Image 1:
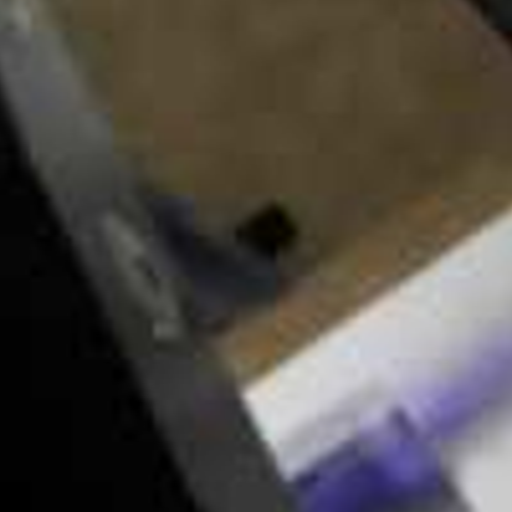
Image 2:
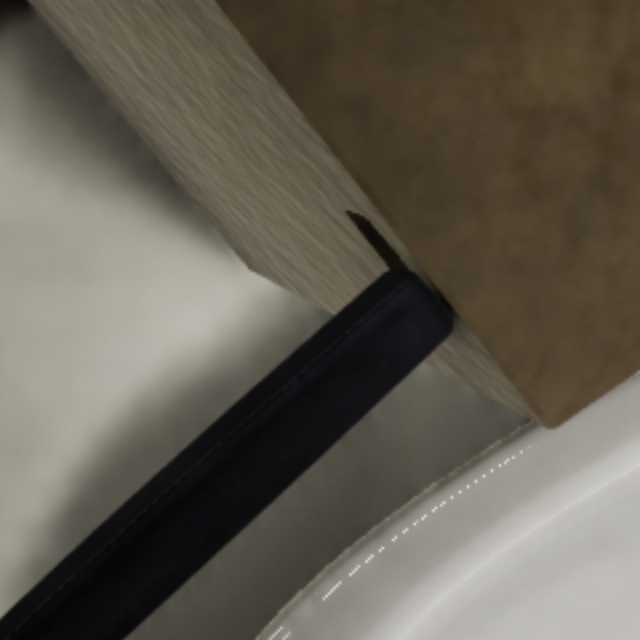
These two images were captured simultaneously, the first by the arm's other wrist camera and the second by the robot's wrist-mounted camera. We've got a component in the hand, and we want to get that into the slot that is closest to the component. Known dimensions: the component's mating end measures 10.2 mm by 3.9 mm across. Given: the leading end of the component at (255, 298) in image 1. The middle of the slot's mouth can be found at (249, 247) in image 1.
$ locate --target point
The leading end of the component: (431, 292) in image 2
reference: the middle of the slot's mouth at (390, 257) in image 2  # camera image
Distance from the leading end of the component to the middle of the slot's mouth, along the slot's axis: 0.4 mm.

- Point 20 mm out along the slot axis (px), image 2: (215, 392)
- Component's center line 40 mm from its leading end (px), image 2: (113, 585)
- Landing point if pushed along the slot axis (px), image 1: (256, 299)
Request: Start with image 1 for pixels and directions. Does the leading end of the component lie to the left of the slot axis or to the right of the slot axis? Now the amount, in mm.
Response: Right, 0.2 mm
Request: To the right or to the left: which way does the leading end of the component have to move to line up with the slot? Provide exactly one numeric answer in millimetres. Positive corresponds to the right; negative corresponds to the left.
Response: -0.2
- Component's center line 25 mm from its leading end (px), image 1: (181, 263)
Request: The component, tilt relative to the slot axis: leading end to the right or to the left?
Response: Right
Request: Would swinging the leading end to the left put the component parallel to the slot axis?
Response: Yes
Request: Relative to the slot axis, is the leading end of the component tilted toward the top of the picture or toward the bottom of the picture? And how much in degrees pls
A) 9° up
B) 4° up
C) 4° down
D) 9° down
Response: B
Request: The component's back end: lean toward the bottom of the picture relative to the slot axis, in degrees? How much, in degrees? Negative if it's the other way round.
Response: 4
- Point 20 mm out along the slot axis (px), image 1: (204, 199)
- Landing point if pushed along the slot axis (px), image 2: (435, 289)
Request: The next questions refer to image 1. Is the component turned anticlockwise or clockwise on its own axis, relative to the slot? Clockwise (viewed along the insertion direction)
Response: Clockwise
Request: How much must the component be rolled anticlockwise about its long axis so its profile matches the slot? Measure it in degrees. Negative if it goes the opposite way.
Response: 15
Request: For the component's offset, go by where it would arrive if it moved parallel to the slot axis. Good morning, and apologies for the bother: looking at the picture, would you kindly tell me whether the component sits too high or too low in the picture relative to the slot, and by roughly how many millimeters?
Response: Too low, by 6.1 mm
